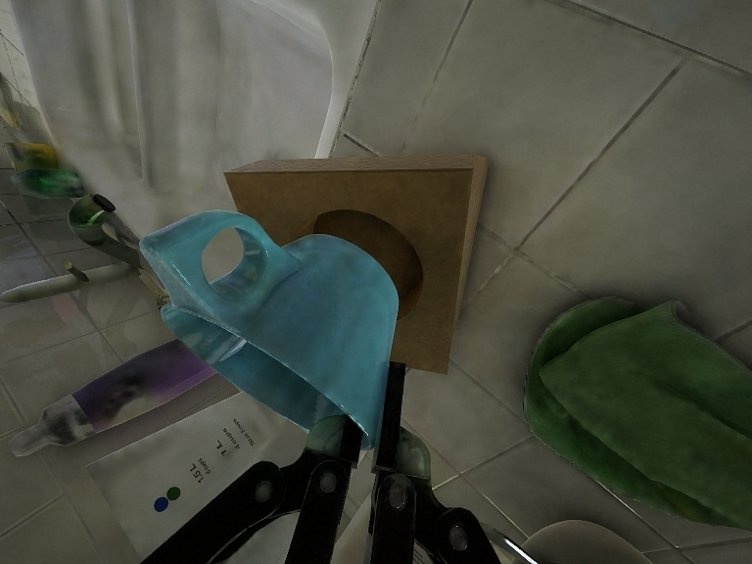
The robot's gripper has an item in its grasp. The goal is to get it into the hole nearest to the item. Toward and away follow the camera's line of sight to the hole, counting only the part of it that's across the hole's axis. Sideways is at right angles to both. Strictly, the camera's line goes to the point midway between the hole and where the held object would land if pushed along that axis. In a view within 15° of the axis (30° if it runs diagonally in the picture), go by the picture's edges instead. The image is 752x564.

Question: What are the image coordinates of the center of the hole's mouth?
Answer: (355, 275)

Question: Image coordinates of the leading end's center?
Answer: (343, 283)

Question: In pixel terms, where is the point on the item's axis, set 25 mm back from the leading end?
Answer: (319, 317)

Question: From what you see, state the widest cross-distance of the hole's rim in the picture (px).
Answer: 137 px

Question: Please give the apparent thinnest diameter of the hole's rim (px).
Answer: 107 px

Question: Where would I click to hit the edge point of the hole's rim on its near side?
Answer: (388, 222)

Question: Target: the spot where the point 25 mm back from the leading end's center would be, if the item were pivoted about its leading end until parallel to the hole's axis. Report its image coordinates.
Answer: (325, 313)

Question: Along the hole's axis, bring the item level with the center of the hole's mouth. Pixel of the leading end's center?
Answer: (351, 272)

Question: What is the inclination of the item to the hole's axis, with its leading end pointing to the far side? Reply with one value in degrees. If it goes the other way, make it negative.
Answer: -13.7

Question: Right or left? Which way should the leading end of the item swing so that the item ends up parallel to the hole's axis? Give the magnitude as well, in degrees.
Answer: Left, 4.2°

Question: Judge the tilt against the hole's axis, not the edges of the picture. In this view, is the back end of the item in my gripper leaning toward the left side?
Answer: Yes

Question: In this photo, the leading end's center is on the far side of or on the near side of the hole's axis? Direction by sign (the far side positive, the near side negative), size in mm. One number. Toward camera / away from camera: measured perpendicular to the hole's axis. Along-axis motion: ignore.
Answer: -1

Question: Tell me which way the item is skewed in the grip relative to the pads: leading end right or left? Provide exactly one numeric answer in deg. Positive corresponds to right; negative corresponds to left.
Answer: +14.5

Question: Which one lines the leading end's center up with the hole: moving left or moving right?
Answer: Right
